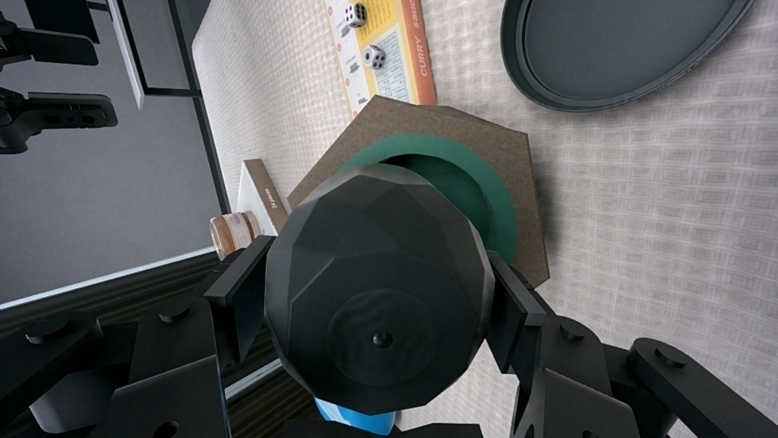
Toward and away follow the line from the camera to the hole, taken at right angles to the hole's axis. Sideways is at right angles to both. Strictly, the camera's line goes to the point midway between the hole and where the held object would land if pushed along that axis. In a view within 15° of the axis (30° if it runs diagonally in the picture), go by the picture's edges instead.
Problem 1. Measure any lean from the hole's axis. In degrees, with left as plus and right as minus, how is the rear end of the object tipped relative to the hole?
-12°
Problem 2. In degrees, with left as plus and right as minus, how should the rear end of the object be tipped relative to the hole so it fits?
+12°
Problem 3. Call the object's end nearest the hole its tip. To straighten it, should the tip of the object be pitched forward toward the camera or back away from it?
The tip should be pitched forward toward the camera.
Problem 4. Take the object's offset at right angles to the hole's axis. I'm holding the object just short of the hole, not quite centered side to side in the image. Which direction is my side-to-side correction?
Rightward.
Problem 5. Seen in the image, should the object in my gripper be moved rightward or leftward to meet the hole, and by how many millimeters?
Rightward, 13.6 mm
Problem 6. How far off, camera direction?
7.1 mm too far from the camera.
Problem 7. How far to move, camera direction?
7.1 mm toward the camera.
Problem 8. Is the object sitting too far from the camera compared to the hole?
Yes
